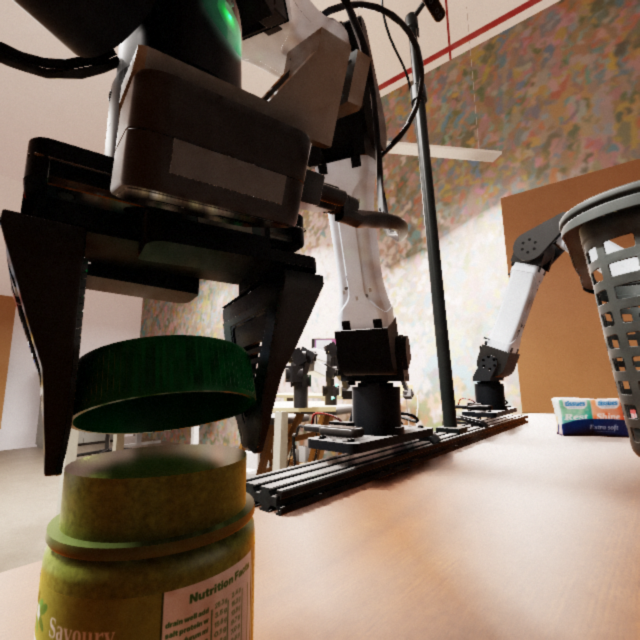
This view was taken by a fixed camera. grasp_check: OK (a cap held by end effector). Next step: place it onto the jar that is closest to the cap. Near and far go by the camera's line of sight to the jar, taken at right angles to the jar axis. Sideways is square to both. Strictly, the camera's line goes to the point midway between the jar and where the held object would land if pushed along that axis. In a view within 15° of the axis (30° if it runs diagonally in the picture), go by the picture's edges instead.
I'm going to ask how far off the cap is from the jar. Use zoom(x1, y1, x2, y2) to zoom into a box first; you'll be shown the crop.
zoom(0, 230, 370, 600)
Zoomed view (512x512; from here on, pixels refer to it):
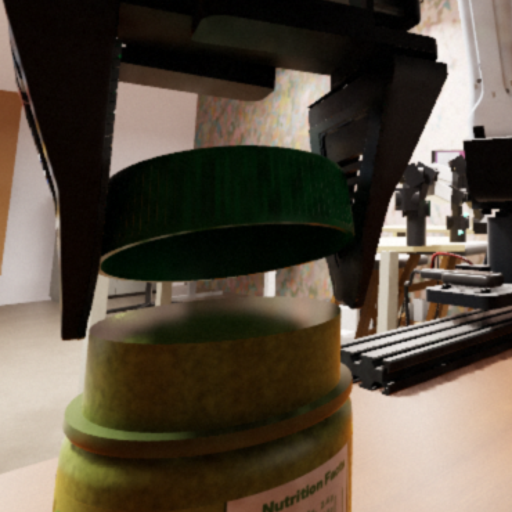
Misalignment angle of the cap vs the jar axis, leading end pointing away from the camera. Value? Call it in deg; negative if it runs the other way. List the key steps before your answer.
If it were straight, the cap would be seen about 86° from end-on
It's seen about 102° from end-on
Its top leans 102 - 86 = 16° farther from the camera, so its leading end points closer to the camera
Answer: -16
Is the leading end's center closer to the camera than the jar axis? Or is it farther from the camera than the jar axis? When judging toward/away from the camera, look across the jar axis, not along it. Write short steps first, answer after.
Leading end at (235, 256), jar at (225, 314)
Gap along the axis ≈ 14.3 mm
Pushed straight on, it lands at (232, 309)
Its miss has a component of 4.9 px farther from the camera
Scale that way ≈ 0.64 px/mm
Offset = 4.9 / 0.64 = 7.7 mm
Answer: Farther
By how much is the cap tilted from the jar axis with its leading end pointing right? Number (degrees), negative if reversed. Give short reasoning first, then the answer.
Leading end at (235, 256)
20 mm back along its center line: (232, 188)
If it were straight, that would be at (238, 184)
The difference has a component of 6.0 px left
At about 3.68 px/mm, that's 6.0 / 3.68 = 1.6 mm
Its top leans asin(1.6 / 20) = 5° that way, so its leading end points right
Answer: 5
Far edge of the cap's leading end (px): (235, 277)
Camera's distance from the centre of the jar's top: 15.7 cm
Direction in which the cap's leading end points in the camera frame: [0.19, 0.90, -0.38]
